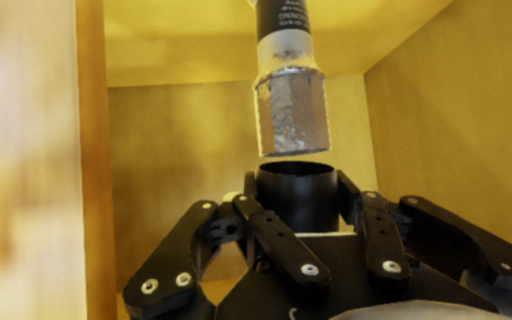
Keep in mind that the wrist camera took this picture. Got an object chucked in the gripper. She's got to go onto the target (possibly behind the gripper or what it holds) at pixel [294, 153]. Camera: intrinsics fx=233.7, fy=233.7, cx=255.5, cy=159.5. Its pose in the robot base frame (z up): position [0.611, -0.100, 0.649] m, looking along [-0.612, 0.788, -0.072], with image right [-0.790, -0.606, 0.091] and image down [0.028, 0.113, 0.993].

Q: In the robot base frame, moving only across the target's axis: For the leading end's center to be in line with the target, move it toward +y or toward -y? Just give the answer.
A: +y

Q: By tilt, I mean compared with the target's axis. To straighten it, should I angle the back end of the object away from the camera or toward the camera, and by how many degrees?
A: Toward the camera, 13 degrees

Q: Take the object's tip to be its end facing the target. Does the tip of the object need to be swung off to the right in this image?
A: No.

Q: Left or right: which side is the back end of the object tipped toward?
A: Left

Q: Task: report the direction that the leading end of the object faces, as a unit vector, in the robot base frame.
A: [0.09, -0.24, -0.97]

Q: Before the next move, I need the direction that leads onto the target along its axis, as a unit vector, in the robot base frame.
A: [0.00, 0.00, -1.00]

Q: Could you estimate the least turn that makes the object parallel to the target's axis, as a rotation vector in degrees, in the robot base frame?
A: [14, 5, 0]

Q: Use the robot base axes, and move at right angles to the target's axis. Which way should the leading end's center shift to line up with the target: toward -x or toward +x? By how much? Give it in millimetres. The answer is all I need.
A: -x, 8 mm
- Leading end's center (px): (295, 166)
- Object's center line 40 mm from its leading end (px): (294, 223)
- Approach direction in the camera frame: [-0.09, -0.99, 0.07]
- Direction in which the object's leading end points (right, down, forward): [-0.01, -0.98, -0.17]
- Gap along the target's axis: 10 mm
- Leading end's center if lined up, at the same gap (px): (296, 167)
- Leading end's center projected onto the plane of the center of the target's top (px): (294, 152)
